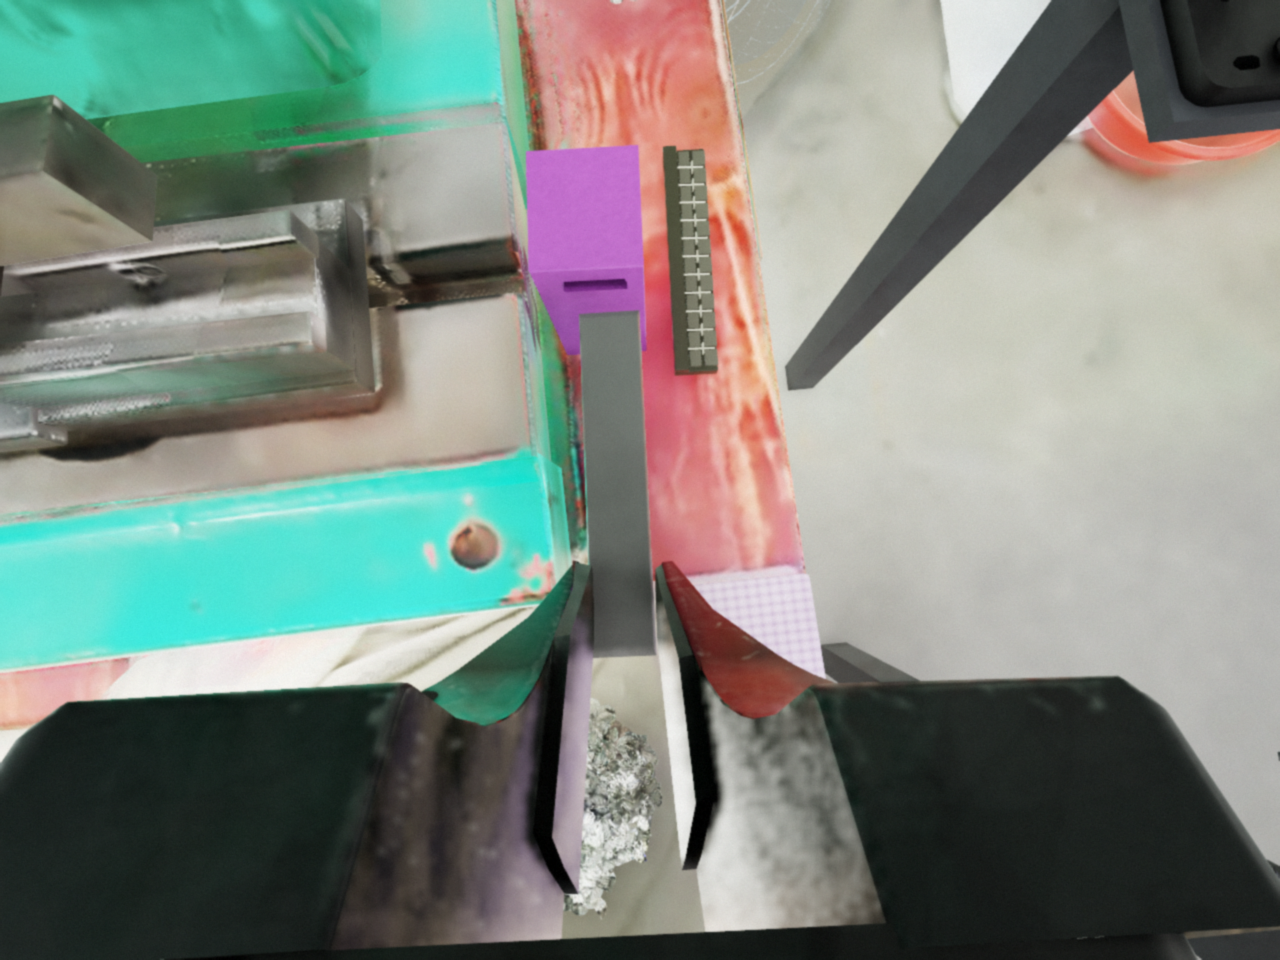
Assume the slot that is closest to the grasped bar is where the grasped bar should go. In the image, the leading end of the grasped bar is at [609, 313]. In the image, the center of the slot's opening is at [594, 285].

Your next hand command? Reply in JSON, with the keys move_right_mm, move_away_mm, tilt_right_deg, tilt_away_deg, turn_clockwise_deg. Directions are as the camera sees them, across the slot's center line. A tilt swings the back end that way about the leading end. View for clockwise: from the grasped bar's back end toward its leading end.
{"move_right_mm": -3.9, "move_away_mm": 8.8, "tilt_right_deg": 0, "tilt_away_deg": 1, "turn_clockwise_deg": 1}
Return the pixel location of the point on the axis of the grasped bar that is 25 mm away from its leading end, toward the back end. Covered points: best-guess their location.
[613, 399]
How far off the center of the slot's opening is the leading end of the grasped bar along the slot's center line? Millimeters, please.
12.4 mm
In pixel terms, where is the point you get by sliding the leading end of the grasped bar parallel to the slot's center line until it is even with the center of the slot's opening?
[607, 271]
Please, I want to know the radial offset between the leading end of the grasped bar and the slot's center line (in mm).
9.6
